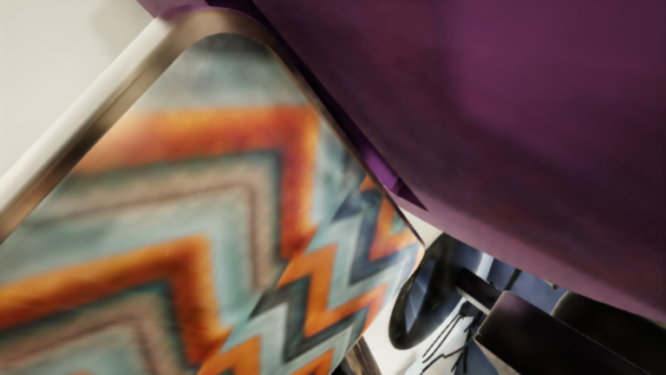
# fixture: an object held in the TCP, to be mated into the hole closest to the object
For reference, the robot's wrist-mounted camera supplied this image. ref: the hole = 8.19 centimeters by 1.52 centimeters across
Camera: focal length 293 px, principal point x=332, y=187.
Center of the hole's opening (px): x=346, y=132
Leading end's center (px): x=362, y=170
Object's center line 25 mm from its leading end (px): x=282, y=262
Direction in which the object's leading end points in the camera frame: [0.65, -0.76, 0.07]
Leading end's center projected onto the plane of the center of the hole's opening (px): x=376, y=149
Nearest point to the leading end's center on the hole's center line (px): x=332, y=152
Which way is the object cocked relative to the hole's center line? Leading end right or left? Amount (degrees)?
6 degrees right
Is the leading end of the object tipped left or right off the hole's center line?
Right
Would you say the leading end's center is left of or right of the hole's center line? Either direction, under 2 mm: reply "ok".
Right
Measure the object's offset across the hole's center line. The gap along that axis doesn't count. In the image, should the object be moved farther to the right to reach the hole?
No
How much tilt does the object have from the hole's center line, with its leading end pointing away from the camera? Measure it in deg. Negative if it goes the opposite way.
1
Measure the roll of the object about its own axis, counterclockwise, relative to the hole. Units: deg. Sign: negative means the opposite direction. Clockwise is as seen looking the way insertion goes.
0
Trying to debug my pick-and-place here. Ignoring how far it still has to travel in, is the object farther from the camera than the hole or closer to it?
Closer
